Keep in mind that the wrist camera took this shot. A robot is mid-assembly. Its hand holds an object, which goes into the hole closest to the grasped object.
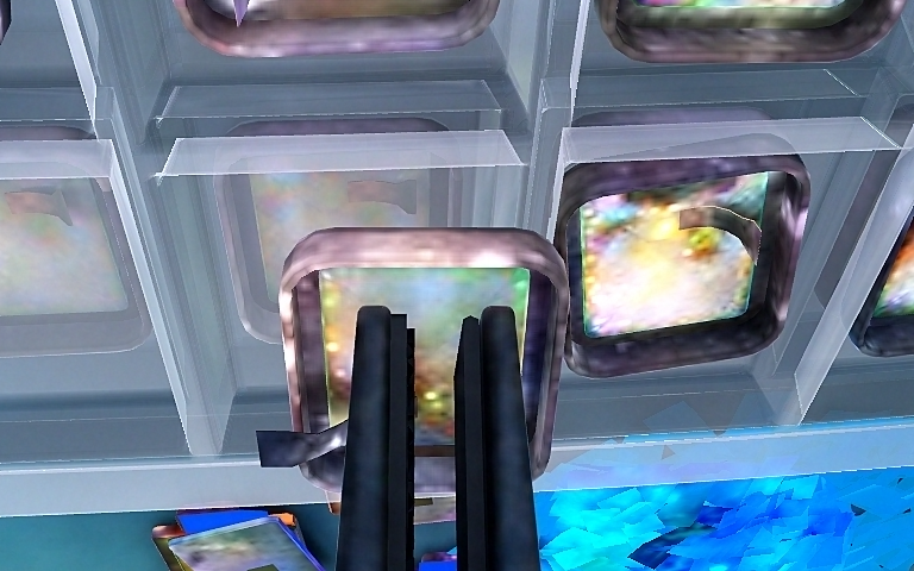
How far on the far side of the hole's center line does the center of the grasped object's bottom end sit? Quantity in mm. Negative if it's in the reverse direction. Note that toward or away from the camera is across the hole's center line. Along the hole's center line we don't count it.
-2.6
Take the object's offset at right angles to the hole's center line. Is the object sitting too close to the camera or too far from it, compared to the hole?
Too close
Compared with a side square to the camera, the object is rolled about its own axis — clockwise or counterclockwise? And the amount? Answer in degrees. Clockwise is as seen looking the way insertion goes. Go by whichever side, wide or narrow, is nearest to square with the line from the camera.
Clockwise, 1.1 deg
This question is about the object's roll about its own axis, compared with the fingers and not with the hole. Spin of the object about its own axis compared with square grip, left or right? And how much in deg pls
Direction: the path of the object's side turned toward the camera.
Left, 0.5 deg
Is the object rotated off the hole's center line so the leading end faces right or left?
Right
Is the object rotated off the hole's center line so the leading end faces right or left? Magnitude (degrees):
Right, 3.1 deg
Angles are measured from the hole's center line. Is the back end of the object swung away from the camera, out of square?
No
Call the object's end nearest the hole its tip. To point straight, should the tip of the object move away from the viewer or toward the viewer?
toward
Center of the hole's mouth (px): [350, 331]
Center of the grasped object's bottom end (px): [424, 348]
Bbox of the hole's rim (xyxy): [149, 165, 526, 456]
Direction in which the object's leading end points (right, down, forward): [-0.04, -0.60, 0.80]
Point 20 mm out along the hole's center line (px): [352, 436]
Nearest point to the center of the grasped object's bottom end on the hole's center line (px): [351, 363]
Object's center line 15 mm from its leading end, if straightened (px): [431, 429]
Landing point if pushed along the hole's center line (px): [421, 316]
